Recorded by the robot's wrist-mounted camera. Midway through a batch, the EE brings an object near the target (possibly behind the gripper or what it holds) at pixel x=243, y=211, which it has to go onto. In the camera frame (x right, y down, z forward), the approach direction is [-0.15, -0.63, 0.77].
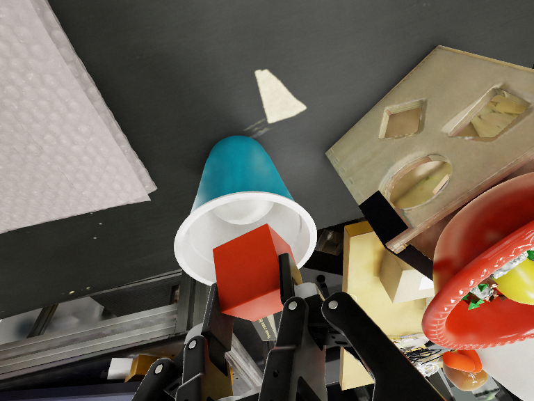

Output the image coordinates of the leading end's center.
(253, 247)
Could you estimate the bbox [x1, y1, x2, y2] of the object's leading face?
[211, 222, 290, 266]
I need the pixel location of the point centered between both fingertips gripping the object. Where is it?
(255, 276)
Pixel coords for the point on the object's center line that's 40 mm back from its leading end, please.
(266, 300)
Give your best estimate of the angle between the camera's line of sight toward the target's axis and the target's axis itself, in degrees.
42°
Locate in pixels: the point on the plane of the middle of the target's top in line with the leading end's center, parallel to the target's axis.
(249, 215)
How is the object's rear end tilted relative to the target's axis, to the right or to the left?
Right
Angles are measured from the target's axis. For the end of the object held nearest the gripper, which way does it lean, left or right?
right
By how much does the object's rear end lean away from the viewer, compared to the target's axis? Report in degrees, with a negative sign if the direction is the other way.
12
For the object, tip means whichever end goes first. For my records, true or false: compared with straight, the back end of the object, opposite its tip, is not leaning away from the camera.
False
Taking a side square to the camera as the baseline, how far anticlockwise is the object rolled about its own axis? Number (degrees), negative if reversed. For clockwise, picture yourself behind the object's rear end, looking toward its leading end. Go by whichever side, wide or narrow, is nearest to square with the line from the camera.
21
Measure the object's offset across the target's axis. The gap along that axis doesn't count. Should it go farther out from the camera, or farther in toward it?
Farther in toward the camera, 4.5 mm.
